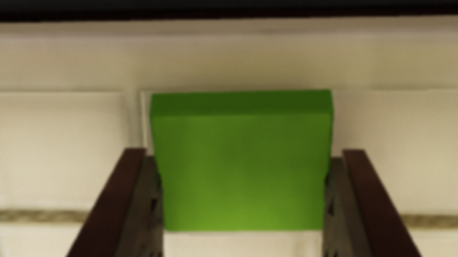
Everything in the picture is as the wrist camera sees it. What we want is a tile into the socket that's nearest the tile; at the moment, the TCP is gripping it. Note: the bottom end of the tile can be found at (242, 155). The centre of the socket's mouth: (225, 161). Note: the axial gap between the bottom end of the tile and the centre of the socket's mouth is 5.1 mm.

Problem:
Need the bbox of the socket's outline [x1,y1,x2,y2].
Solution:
[139, 87, 313, 228]

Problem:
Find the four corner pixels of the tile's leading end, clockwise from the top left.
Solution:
(150, 93), (332, 89), (324, 210), (165, 212)

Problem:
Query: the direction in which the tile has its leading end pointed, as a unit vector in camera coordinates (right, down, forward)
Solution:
[0.06, -0.72, 0.69]

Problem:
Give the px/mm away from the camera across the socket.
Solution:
5.1

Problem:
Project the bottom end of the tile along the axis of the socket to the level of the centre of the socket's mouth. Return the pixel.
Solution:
(243, 137)

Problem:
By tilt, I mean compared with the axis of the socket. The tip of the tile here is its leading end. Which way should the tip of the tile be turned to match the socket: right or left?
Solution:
Right

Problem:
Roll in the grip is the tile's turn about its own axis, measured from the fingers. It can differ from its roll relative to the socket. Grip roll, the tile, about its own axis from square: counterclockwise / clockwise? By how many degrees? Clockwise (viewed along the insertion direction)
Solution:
Counterclockwise, 1.7°

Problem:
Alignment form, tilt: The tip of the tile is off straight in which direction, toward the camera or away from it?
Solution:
The tip is off straight by 11.6° toward the camera.

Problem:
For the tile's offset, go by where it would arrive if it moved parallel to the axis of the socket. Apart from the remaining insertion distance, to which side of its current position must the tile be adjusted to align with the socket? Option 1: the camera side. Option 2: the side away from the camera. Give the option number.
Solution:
2

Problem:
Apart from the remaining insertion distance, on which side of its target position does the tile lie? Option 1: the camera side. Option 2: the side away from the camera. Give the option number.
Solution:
1

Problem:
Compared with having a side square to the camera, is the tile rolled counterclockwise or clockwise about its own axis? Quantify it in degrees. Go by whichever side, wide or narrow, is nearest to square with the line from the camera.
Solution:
Counterclockwise, 1.6°

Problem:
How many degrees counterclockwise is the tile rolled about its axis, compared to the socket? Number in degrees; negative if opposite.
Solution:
1.6

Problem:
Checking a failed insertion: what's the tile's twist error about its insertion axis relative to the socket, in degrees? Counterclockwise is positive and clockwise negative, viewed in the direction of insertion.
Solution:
1.6°

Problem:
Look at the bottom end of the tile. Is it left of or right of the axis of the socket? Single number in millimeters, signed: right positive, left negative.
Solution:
2.6
